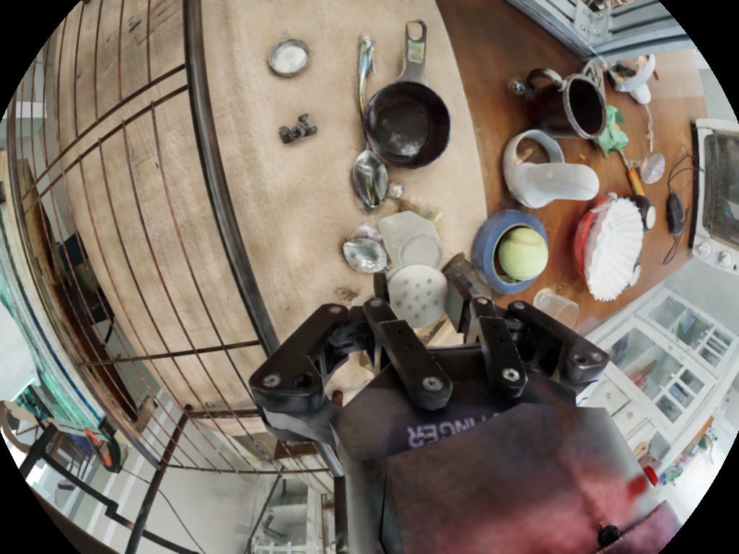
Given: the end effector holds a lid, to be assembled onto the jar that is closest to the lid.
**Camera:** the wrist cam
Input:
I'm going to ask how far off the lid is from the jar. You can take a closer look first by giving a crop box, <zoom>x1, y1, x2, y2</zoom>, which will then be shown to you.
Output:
<zoom>320, 200, 480, 360</zoom>
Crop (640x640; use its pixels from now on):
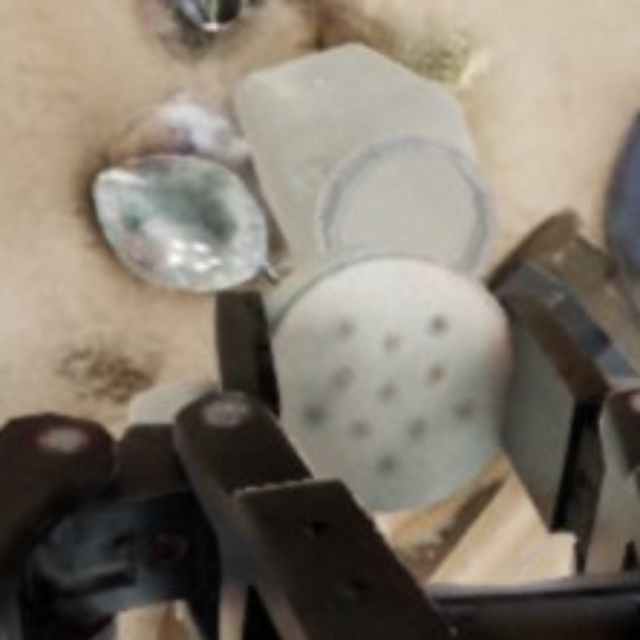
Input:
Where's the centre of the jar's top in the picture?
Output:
x=415, y=231
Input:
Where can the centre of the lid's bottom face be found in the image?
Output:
x=369, y=365
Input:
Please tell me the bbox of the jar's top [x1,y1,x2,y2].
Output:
[330, 145, 497, 313]
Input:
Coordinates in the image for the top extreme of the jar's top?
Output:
x=420, y=144
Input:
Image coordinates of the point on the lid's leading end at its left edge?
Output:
x=242, y=369
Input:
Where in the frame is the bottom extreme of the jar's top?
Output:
x=409, y=314
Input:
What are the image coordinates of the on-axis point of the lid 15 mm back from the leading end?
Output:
x=388, y=387
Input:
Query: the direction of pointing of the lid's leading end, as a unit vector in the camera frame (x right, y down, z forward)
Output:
[-0.04, -0.16, 0.99]
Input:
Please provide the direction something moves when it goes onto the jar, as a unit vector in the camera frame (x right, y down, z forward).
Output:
[-0.09, -0.36, 0.93]
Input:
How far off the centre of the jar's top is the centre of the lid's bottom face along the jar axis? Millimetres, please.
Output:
46 mm
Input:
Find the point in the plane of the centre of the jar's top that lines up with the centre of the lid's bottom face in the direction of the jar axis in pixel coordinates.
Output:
x=315, y=270
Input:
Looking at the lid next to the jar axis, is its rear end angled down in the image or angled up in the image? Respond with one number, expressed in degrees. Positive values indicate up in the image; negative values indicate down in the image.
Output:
12
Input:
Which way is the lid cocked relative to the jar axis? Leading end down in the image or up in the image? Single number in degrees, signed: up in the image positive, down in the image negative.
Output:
-12
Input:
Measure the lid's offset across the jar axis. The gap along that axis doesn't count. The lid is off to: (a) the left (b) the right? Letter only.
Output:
a
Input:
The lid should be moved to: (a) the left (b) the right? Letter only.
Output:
b
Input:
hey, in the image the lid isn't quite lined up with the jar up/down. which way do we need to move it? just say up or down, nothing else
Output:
up
